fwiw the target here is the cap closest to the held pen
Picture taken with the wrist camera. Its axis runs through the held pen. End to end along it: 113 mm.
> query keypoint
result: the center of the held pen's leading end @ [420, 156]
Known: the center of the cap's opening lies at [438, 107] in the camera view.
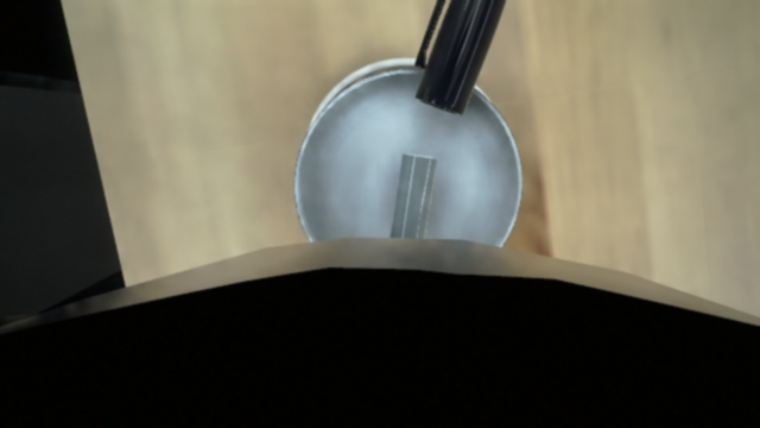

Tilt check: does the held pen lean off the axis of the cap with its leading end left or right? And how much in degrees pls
left, 12°

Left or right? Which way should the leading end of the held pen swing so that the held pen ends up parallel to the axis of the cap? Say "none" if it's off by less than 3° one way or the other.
right

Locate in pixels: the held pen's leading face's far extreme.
[420, 155]

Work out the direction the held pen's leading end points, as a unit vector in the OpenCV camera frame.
[0.15, -0.98, -0.16]

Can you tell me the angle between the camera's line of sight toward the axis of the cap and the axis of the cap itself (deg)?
88°

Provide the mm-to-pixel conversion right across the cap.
4.0

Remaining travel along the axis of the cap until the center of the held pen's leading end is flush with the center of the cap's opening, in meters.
0.0129 m

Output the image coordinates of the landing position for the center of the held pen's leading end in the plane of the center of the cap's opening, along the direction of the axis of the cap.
[438, 107]
